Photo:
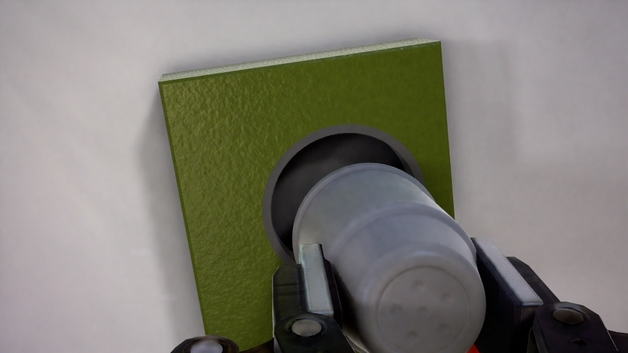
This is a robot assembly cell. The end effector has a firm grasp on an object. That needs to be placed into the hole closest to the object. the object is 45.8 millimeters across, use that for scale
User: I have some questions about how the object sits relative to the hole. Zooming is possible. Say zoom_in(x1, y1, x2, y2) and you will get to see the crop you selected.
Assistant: zoom_in(230, 23, 560, 353)
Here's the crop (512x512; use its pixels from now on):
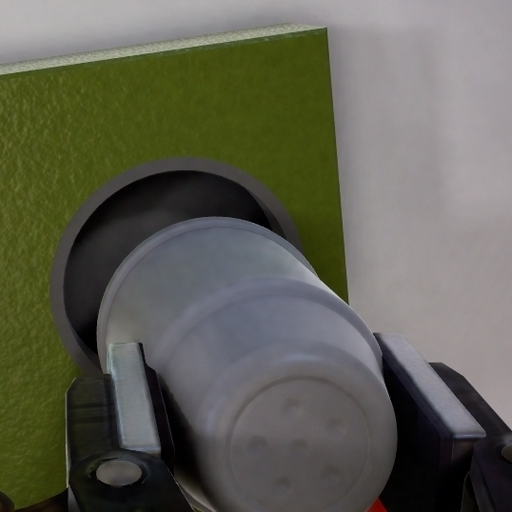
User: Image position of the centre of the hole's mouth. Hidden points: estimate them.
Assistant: (180,285)
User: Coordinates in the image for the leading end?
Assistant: (212,331)
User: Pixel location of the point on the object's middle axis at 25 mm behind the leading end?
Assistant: (235,362)
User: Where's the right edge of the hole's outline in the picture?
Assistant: (293,280)
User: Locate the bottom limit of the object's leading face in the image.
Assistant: (211,442)
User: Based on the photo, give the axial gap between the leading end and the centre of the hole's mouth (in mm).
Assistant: 7.5
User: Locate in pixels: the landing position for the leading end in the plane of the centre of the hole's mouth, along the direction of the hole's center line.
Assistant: (203,319)
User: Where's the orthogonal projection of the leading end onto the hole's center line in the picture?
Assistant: (187,296)
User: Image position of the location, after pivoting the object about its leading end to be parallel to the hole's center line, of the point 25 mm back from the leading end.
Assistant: (245,376)
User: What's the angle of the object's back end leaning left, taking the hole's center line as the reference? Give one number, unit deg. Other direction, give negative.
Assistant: +4
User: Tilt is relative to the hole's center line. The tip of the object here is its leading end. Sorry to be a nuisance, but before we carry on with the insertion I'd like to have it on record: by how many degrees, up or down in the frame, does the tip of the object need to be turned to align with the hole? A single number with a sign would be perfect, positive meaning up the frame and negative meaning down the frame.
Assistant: +6°
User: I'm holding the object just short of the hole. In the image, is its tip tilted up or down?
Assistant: Down
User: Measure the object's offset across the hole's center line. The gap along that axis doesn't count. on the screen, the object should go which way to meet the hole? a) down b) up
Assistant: b
